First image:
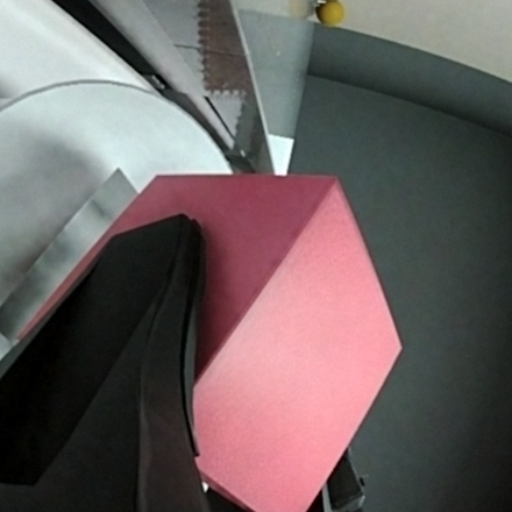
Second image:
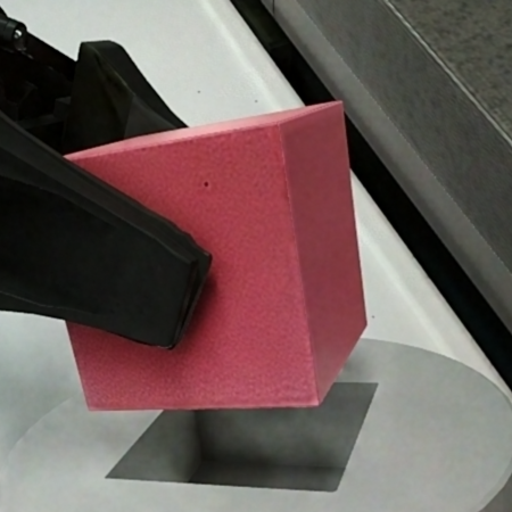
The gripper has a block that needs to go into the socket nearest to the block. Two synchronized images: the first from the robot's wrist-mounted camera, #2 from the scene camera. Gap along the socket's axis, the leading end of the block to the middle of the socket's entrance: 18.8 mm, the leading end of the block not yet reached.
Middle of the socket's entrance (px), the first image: [114, 302]
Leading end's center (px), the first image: [150, 317]
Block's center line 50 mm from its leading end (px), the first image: [281, 363]
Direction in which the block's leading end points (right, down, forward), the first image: [-0.63, -0.22, 0.75]
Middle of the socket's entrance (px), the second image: [249, 427]
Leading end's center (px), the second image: [236, 366]
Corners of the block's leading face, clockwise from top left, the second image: [87, 412], [179, 337], [368, 326], [319, 407]
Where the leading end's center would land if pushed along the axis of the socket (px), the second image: [246, 428]
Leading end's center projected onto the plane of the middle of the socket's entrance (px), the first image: [113, 306]

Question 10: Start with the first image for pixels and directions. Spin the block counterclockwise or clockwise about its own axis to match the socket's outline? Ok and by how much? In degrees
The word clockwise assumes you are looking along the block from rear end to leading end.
0°

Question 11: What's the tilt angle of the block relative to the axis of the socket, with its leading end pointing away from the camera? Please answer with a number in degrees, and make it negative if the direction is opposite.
4

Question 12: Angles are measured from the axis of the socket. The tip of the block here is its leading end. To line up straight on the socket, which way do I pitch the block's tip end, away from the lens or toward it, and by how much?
Toward the lens, 4°

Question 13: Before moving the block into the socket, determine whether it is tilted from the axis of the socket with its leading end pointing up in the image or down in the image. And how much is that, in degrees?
Up, 1°
